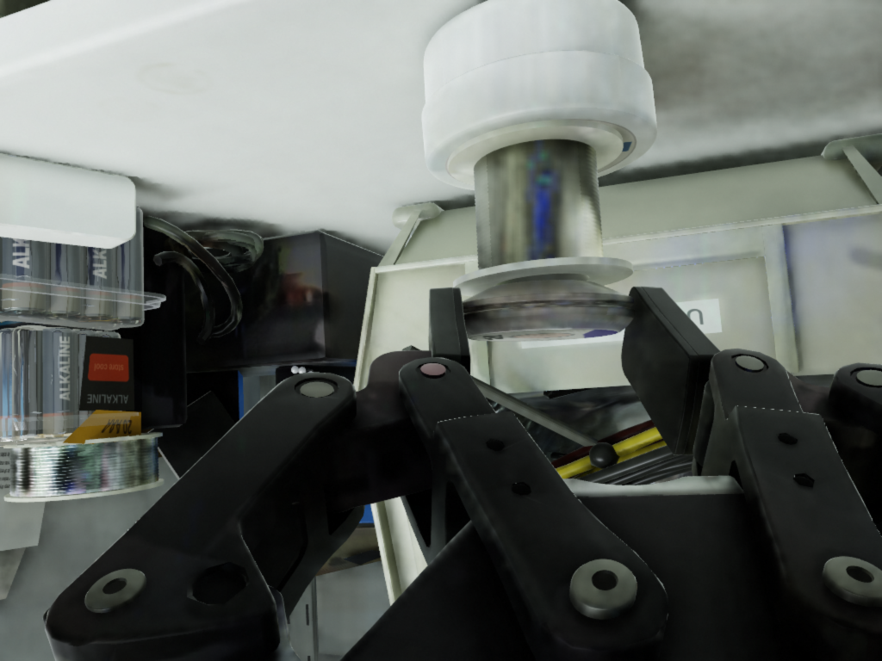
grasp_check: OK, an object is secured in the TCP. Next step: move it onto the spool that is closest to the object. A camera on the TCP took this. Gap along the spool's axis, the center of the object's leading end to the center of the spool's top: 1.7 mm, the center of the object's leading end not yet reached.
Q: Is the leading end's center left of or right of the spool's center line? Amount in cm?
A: right, 0.01 cm

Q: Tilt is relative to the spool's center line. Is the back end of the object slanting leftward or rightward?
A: It slants leftward.

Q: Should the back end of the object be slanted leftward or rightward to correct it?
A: It should be slanted rightward.
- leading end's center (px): [541, 288]
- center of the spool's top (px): [540, 283]
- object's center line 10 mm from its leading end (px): [543, 330]
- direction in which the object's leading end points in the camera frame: [-0.03, -1.00, 0.09]
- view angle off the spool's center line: 81.0°
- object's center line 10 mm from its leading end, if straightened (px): [544, 330]
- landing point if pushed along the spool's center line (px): [541, 281]
